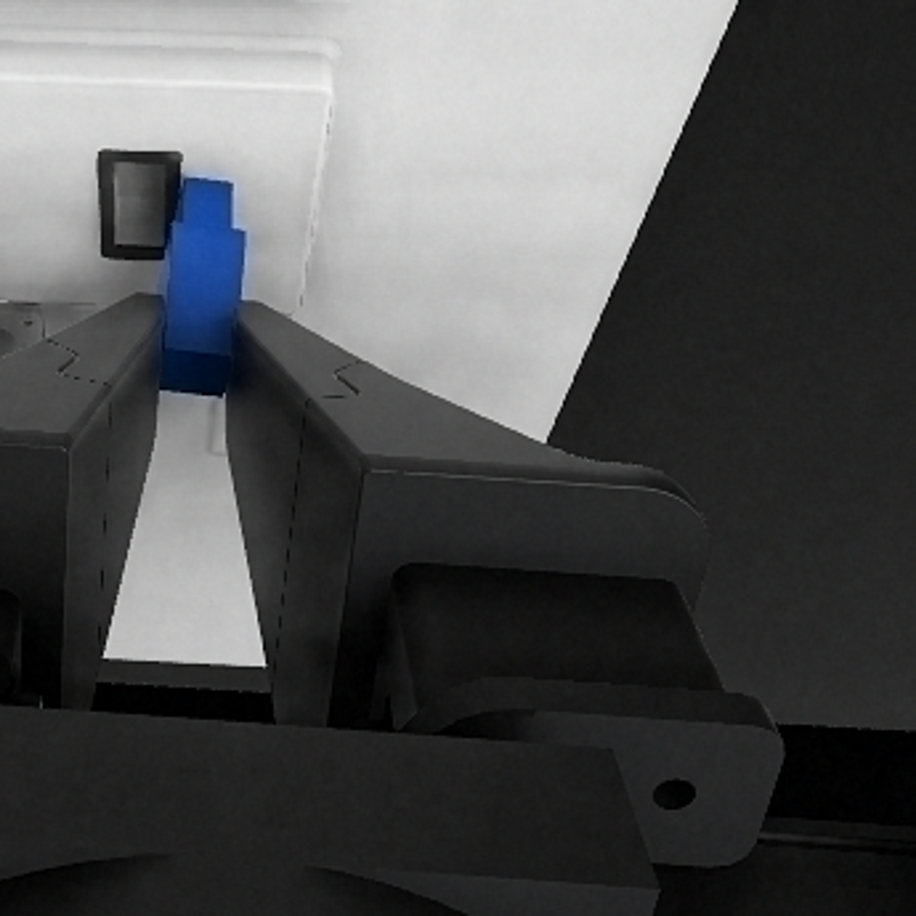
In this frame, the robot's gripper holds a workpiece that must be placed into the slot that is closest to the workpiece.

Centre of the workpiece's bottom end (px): [197, 221]
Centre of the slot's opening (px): [139, 208]
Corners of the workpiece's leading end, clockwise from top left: [184, 176], [232, 182], [210, 264], [165, 258]
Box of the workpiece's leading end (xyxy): [165, 176, 232, 264]
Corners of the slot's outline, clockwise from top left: [112, 161], [166, 164], [164, 251], [113, 249]
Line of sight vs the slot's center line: 50.2°
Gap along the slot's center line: 2 mm
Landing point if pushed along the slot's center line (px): [198, 209]

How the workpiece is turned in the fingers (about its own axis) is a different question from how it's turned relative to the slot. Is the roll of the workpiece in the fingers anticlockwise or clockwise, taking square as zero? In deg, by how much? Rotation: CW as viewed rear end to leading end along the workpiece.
5.8° clockwise

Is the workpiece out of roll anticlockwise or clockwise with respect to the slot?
Clockwise

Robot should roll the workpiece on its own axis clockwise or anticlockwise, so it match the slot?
anticlockwise

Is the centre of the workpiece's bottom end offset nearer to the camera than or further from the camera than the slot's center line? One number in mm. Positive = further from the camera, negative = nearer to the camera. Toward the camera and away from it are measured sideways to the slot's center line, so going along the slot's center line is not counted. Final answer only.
0

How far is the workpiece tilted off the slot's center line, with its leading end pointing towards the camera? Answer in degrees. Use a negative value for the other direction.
-1.2

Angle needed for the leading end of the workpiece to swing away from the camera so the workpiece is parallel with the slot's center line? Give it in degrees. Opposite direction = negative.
-1.2
